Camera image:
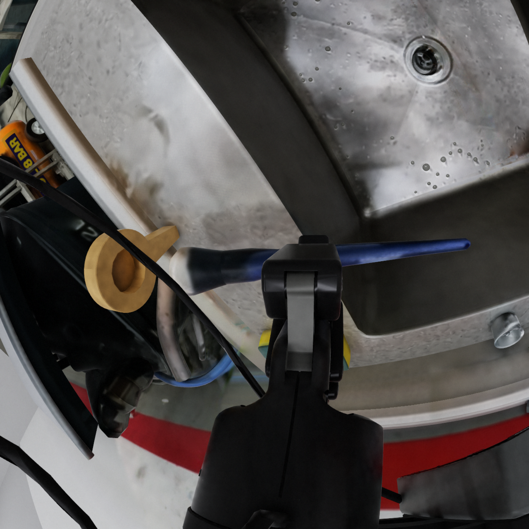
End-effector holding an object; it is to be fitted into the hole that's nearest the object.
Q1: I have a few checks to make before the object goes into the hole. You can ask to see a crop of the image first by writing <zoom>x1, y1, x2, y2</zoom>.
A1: <zoom>70, 180, 280, 390</zoom>
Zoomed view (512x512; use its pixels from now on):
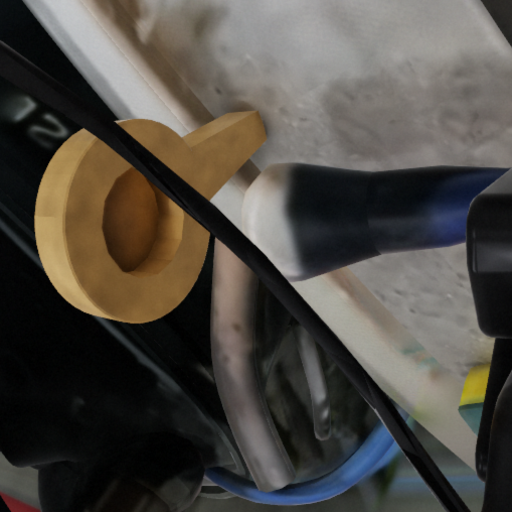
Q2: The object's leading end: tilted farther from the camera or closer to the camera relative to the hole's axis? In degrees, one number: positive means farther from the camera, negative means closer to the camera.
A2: -11
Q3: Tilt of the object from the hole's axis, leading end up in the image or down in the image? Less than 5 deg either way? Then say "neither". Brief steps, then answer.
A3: Leading end at [262, 224]
50 mm back along its center line: [406, 210]
If it were straight, that would be at [396, 230]
The difference has a component of 20.9 px up in the image
At about 3.31 px/mm, that's 20.9 / 3.31 = 6.3 mm
Its tail end leans asin(6.3 / 50) = 7° that way, so its leading end points down in the image
Final answer: Down
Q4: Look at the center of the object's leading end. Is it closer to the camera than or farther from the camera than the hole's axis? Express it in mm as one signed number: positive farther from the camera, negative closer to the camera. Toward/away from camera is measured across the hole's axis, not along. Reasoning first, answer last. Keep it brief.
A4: Leading end at [262, 224], hole at [145, 221]
Gap along the axis ≈ 46.5 mm
Pushed straight in, it lands at [168, 220]
Its miss has a component of 22.9 px farther from the camera
Scale that way ≈ 1.94 px/mm
Offset = 22.9 / 1.94 = 11.8 mm
Final answer: +11.8
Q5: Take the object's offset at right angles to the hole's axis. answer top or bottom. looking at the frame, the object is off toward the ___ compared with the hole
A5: top
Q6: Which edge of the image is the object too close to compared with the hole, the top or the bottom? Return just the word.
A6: top
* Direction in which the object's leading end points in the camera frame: [-0.99, 0.10, 0.14]
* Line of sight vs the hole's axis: 41 deg
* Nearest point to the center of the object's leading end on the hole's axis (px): [239, 226]
